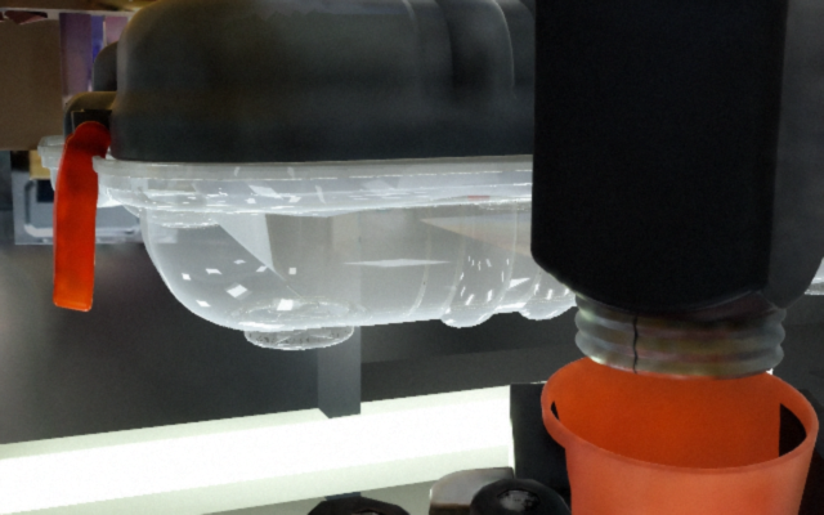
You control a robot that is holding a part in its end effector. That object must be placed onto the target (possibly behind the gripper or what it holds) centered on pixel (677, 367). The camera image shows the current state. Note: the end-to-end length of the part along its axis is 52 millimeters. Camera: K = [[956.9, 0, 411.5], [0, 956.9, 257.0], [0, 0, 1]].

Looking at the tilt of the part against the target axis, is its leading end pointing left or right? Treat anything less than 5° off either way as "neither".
neither

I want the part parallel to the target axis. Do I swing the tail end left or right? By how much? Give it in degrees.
0.7° right

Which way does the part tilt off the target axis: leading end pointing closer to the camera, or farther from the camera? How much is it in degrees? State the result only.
8.2° closer

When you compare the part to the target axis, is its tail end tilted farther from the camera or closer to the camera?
farther

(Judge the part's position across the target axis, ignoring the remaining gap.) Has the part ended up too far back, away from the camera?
No

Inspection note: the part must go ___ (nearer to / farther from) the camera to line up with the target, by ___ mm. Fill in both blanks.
Farther from, 3.1 mm

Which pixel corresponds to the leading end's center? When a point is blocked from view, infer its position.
(675, 399)

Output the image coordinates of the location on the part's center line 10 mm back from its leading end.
(671, 457)

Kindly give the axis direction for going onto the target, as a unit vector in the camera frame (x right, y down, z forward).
[0.00, -0.99, -0.17]

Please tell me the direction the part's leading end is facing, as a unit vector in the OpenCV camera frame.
[-0.03, -0.95, -0.30]

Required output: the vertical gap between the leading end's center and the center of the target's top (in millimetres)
4.0

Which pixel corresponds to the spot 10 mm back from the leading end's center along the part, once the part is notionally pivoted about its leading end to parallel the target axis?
(672, 461)

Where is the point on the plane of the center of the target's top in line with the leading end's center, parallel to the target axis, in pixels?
(676, 373)
